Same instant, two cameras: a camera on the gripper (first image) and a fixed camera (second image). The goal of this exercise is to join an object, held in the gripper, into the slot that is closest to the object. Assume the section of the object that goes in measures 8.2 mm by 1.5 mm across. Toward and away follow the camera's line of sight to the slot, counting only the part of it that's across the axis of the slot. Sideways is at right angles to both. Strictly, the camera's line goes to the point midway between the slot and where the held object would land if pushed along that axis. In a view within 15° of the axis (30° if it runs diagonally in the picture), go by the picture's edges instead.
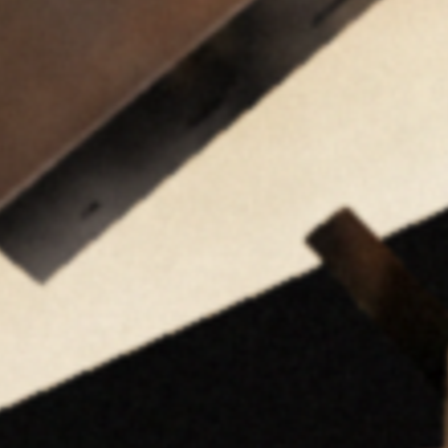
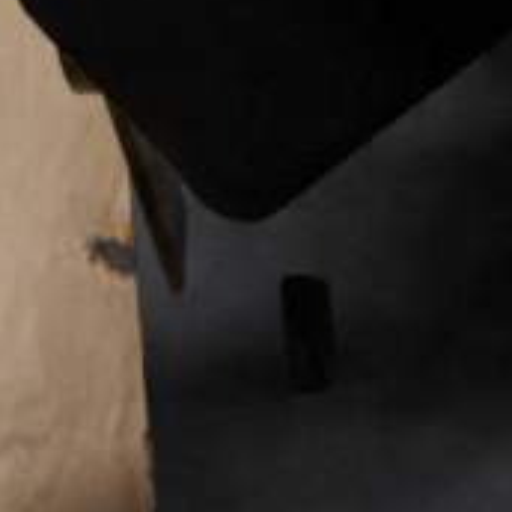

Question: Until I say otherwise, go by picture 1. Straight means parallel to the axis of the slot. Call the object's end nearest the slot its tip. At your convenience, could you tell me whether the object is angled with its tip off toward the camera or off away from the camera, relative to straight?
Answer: Away
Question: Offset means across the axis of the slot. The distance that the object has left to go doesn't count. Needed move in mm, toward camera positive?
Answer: 6.7 mm
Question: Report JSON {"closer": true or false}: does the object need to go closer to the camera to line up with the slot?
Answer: {"closer": true}
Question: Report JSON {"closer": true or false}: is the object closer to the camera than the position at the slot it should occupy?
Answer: {"closer": false}
